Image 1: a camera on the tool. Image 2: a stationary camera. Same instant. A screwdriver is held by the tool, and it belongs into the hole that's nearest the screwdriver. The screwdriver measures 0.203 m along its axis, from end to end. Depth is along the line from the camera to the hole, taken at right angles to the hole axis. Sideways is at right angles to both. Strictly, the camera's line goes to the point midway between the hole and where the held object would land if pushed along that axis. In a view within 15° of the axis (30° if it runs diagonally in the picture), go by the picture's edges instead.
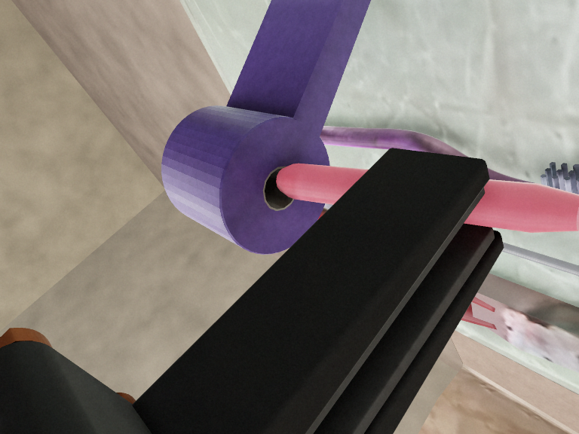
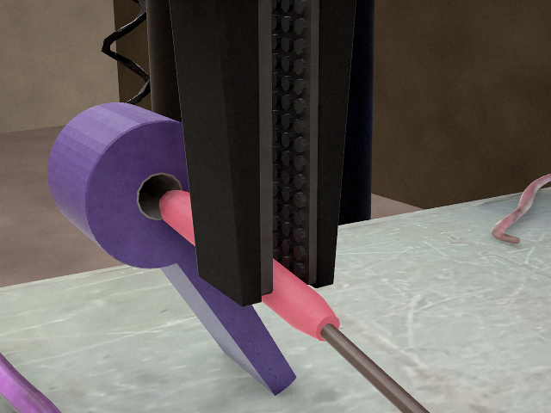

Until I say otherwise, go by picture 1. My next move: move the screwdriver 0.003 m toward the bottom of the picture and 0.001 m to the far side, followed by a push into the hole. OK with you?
No. Tilt the screwdriver's tail end 7.8° toward the bottom of the picture and 3.1° to the near side, pivoting on its leading end. Then make that move, and push it straight in.
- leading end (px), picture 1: (284, 179)
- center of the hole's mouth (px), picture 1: (281, 188)
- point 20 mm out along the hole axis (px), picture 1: (329, 206)
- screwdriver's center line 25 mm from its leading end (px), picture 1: (356, 189)
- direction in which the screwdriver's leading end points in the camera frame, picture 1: [-0.71, -0.15, 0.68]
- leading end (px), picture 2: (171, 202)
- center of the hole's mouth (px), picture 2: (160, 196)
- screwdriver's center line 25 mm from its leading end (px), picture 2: (214, 239)
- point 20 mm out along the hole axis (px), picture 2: (191, 214)
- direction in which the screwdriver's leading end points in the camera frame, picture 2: [-0.52, -0.36, 0.77]
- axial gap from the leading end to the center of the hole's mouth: 0.001 m
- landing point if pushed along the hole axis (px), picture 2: (168, 201)
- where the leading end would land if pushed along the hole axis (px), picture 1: (281, 178)
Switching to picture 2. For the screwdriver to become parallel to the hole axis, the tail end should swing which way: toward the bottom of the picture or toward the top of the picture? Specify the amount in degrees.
up, 5.5°
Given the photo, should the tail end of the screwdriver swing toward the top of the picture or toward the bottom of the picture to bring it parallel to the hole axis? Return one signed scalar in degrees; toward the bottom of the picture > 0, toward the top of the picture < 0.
-5.5
